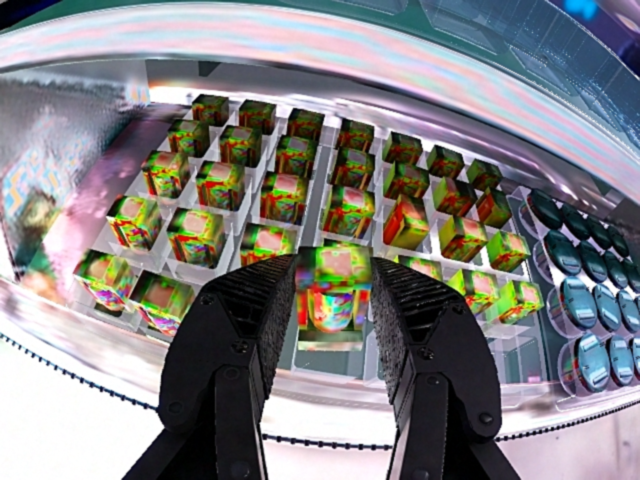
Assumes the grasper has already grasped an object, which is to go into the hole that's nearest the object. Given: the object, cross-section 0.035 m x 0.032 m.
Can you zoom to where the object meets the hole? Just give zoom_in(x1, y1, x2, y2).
zoom_in(250, 220, 440, 410)
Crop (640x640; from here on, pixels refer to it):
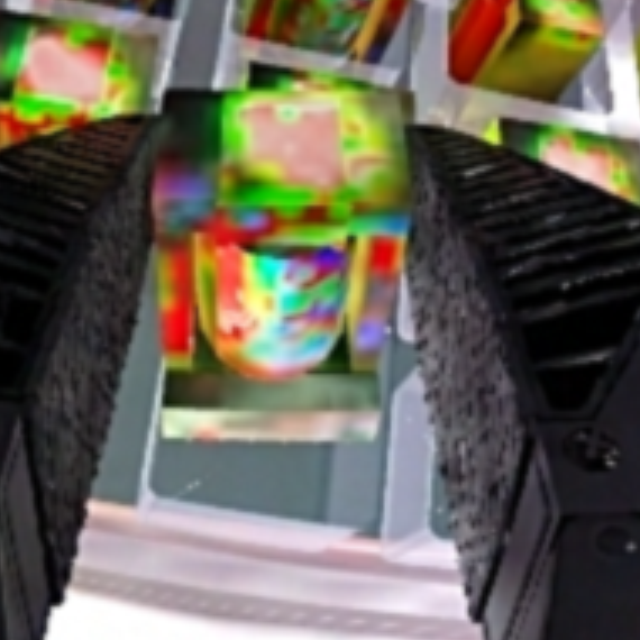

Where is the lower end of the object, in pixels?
(267,361)

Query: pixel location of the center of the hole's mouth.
(276,403)

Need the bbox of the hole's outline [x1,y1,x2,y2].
[139, 276, 396, 533]

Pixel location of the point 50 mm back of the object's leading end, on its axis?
(281,154)

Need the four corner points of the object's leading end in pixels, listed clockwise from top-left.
(193,284), (341,287), (349,443), (185,441)

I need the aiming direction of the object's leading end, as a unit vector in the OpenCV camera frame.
[-0.01, 0.75, 0.66]

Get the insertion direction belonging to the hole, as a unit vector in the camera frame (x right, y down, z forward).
[-0.18, 0.58, 0.80]

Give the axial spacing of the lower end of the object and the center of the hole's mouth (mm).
7.7 mm

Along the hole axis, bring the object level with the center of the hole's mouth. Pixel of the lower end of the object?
(258,375)

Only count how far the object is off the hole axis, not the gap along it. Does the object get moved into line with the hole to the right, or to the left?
right

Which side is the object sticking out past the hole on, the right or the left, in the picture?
left

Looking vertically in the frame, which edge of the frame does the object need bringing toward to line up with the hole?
The bottom edge

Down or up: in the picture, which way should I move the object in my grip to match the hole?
down

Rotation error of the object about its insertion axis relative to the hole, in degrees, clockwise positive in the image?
-6

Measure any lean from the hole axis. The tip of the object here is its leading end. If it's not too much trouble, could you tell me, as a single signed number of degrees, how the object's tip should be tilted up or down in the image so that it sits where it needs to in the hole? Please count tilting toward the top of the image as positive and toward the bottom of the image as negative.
+12°

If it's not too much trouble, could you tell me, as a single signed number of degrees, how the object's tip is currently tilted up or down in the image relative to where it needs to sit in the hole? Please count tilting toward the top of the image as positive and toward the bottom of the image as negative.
-12°

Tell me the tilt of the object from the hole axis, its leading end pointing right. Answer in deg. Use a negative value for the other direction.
9

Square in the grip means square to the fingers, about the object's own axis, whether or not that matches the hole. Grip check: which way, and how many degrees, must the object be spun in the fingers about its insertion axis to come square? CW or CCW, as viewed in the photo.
CW 2°

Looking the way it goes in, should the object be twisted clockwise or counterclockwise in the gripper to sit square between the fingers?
It should be twisted clockwise in the gripper.

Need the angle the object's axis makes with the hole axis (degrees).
16°
